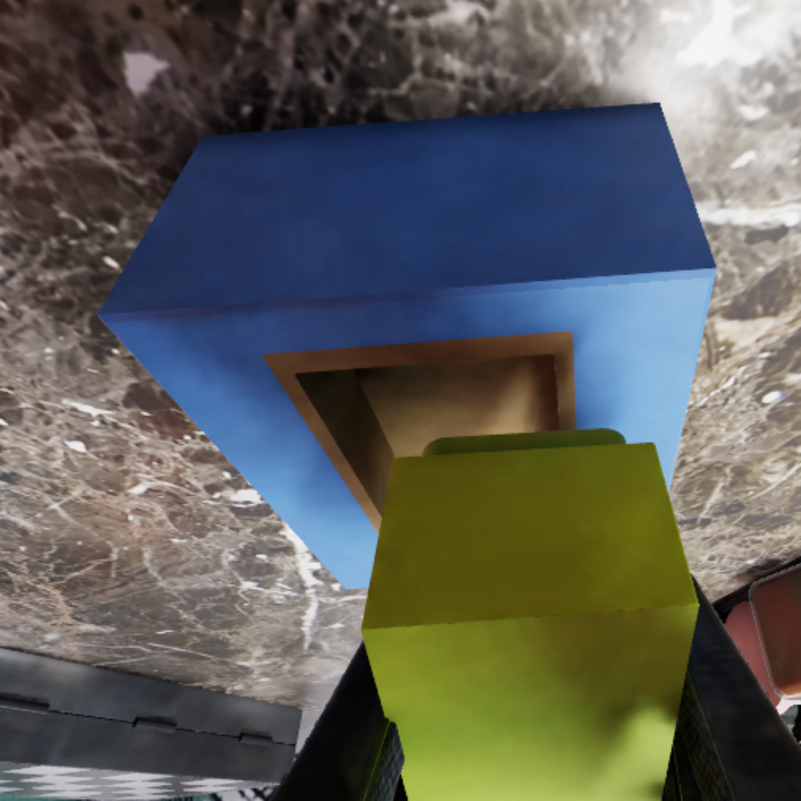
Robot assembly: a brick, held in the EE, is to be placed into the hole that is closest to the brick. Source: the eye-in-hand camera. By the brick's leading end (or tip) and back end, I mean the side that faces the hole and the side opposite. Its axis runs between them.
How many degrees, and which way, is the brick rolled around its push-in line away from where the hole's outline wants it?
3° clockwise.
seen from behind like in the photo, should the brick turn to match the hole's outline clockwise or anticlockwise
anticlockwise
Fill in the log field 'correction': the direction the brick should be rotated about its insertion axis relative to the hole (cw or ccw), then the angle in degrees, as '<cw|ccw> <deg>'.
ccw 3
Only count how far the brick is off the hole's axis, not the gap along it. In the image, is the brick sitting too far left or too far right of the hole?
Right
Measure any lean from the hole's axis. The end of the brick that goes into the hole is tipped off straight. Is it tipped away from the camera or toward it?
away
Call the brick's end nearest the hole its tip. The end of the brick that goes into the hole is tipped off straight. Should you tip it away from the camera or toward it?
toward
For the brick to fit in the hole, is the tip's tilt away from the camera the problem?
Yes
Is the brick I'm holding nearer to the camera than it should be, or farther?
It's nearer than it should be.
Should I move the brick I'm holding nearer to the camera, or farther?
I should move it farther.
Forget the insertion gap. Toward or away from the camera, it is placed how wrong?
Too much toward the camera
